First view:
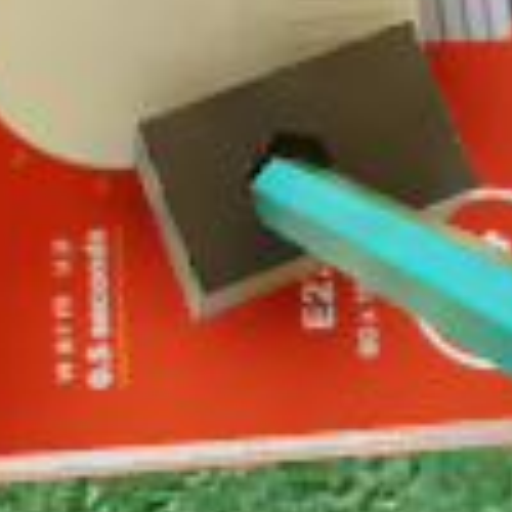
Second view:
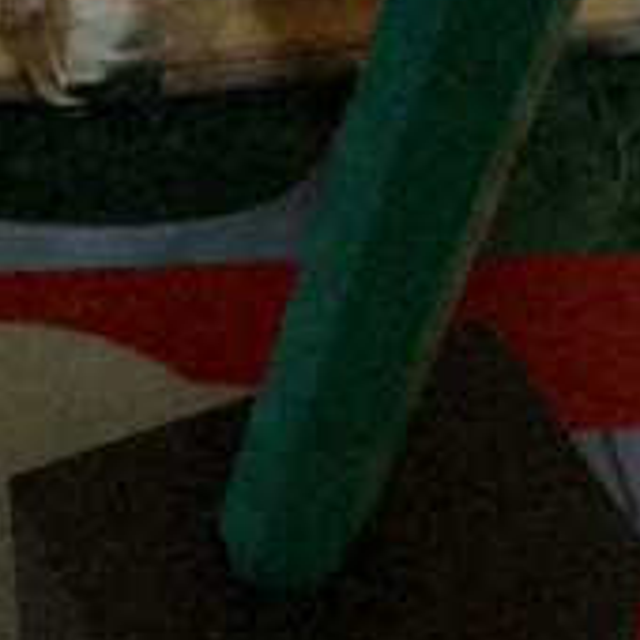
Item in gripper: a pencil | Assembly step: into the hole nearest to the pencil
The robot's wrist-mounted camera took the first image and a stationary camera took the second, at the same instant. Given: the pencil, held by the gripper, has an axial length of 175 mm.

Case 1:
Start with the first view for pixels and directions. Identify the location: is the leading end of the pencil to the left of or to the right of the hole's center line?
Left
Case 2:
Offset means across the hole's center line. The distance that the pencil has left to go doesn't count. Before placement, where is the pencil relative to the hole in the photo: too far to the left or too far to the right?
It's too far to the left.
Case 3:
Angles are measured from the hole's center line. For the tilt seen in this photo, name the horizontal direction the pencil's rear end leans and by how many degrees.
Right, 7°
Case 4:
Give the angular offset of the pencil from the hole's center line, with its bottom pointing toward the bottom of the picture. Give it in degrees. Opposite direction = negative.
-13
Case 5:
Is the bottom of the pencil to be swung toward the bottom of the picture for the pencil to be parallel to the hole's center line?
Yes
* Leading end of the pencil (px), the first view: x=285, y=192
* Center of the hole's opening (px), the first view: x=291, y=173
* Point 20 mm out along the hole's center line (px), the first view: x=306, y=143
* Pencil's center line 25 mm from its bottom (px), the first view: x=337, y=219
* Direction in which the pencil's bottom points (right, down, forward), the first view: [-0.24, 0.05, 0.97]
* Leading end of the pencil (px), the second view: x=284, y=539
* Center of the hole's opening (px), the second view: x=293, y=536
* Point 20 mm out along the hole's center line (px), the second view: x=302, y=291
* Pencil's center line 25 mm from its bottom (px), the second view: x=366, y=316
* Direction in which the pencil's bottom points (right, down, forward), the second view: [-0.09, 0.49, 0.86]
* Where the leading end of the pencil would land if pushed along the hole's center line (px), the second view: x=283, y=568
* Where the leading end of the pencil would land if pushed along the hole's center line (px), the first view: x=284, y=195
